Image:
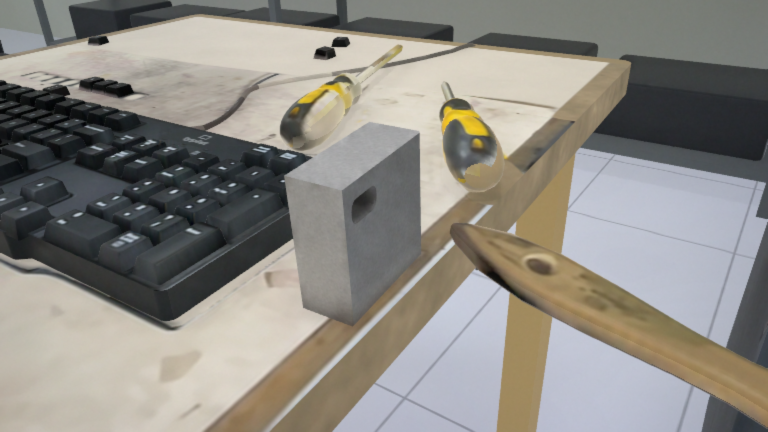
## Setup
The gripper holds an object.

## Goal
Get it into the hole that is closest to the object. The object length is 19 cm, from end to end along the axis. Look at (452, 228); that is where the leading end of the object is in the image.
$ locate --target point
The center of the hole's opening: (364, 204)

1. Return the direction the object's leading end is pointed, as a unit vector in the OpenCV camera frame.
[-0.74, -0.40, 0.54]

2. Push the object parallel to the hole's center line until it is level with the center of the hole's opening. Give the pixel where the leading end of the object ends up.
(364, 205)

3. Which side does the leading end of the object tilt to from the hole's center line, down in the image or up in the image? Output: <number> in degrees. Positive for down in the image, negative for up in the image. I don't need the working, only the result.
-11

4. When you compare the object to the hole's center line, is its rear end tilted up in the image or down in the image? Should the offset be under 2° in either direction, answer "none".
Down

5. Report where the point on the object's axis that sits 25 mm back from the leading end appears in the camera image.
(516, 261)

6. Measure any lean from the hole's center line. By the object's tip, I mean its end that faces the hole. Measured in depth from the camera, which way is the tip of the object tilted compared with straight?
Away from the camera

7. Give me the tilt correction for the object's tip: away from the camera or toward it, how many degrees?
Toward the camera, 6°

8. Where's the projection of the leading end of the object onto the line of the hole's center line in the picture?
(451, 227)

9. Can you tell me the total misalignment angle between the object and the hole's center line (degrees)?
13
